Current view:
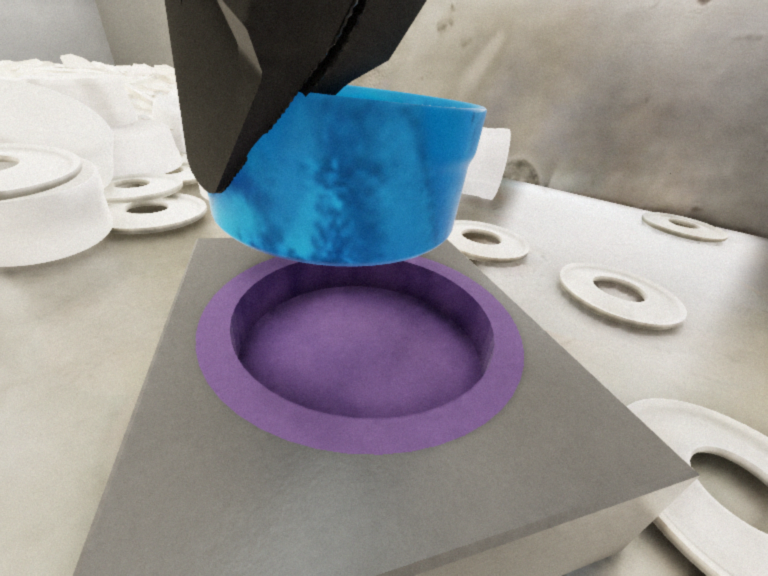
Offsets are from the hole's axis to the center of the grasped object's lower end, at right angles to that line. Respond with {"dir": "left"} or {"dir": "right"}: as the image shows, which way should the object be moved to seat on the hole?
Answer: {"dir": "right"}
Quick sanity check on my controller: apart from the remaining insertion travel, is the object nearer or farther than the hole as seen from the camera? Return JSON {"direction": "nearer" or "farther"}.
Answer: {"direction": "farther"}
